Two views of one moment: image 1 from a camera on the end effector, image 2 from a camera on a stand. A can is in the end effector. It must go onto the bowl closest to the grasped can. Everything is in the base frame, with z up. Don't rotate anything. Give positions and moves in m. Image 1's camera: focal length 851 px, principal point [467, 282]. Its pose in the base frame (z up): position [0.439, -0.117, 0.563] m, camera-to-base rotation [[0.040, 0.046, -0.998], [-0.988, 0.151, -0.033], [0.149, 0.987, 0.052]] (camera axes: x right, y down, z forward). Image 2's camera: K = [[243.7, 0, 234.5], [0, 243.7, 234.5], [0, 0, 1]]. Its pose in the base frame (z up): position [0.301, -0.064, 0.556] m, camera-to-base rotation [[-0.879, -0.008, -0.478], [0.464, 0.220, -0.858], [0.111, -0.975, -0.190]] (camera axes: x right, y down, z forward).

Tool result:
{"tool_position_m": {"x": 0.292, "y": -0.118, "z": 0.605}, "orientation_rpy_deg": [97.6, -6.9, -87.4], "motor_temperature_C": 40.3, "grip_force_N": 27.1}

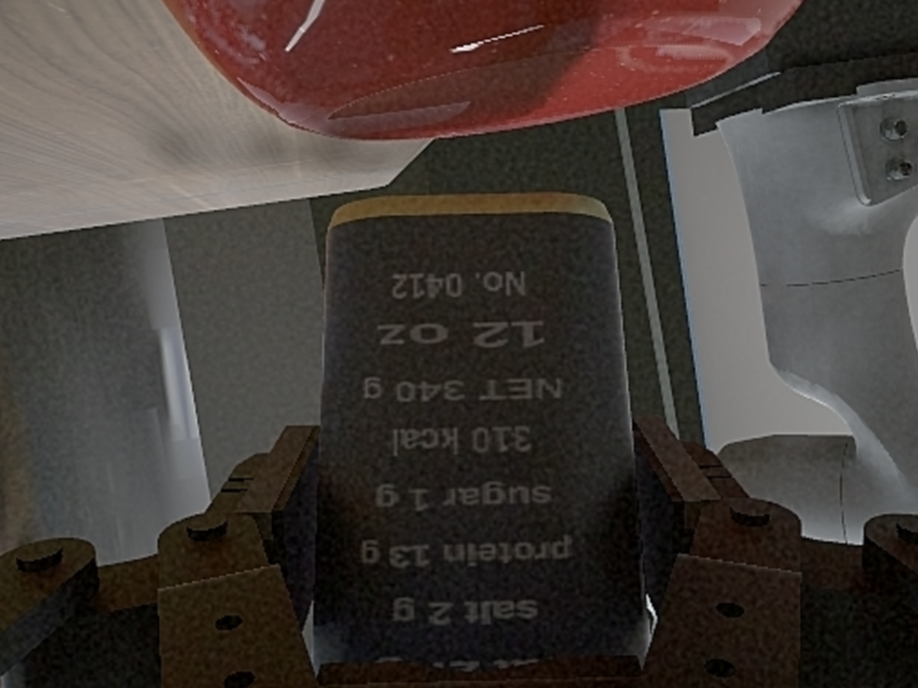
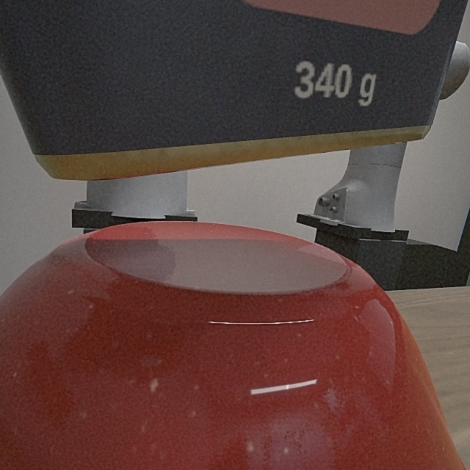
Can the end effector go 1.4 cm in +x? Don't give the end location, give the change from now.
{"x": 0.014, "y": 0.000, "z": 0.000}
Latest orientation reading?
[97.6, -6.9, -87.4]
